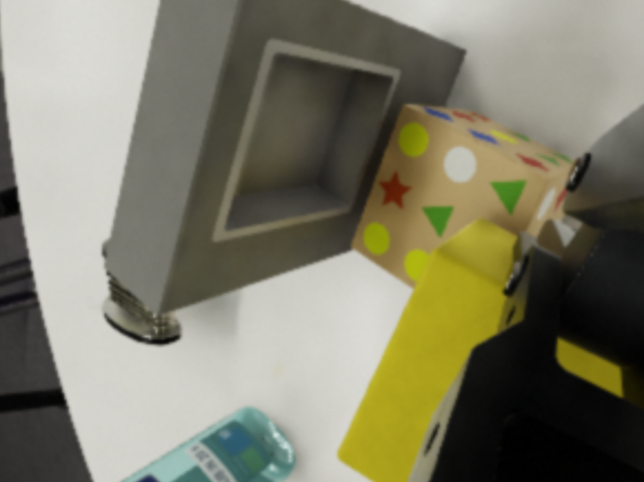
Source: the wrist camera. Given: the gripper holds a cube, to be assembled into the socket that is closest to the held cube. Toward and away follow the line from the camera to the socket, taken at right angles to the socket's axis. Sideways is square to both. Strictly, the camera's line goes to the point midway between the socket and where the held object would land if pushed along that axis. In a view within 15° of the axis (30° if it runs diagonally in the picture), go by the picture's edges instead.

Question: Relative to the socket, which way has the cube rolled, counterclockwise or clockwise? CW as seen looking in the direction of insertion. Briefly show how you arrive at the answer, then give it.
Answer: Across its leading end, its midline runs from x=379, y=398 to x=460, y=228
Matched to the socket, that would run from x=384, y=391 to x=457, y=230
So it's rolled about 8° clockwise
So: clockwise
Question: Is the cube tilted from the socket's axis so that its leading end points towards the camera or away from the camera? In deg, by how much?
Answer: towards, 10°
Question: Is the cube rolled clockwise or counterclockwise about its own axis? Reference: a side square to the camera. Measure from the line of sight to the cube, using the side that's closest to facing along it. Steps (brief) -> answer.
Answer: Across its leading end, its midline runs from x=379, y=398 to x=460, y=228
Square to the camera, that would run from x=366, y=412 to x=465, y=229
So it's rolled about 25° counterclockwise
So: counterclockwise
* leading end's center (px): x=419, y=315
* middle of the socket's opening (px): x=318, y=145
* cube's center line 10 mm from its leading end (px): x=454, y=335
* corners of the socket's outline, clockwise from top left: x=274, y=51, x=394, y=76, x=347, y=206, x=223, y=231
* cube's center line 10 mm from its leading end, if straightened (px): x=451, y=338
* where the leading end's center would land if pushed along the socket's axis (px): x=265, y=208
